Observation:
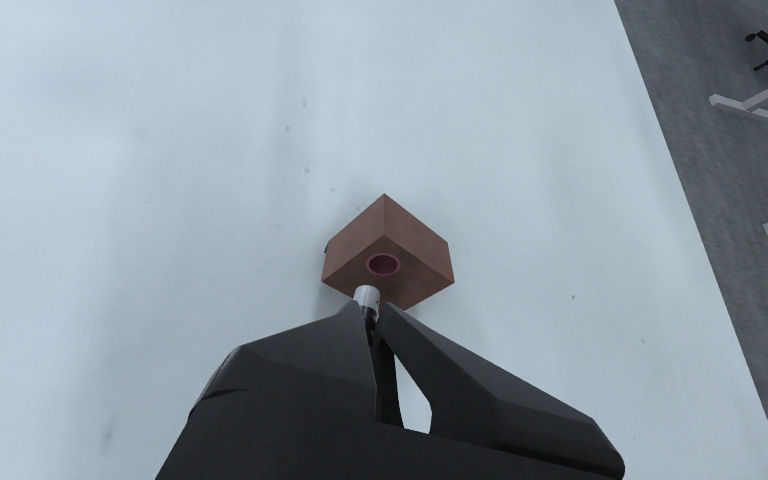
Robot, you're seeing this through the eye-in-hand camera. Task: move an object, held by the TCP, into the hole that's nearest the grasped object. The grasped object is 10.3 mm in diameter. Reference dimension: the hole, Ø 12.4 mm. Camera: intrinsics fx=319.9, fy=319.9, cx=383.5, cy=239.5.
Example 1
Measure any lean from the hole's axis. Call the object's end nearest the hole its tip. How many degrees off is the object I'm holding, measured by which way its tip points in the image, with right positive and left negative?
6°

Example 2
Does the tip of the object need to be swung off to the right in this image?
No.

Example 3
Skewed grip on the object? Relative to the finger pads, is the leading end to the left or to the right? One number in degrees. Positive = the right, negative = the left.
0

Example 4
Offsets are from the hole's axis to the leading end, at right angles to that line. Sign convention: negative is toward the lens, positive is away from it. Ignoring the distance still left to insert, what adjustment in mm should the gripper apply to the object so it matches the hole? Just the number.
-2

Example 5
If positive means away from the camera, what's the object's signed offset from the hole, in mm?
+2 mm
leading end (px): [368, 291]
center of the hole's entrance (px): [383, 264]
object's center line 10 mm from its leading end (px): [364, 312]
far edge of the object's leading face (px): [368, 298]
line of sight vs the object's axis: 53°
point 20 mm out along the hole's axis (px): [382, 303]
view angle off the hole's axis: 49°
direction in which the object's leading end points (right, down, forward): [0.11, -0.69, 0.72]
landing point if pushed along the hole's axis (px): [369, 266]
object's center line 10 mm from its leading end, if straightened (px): [366, 312]
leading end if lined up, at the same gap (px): [382, 289]
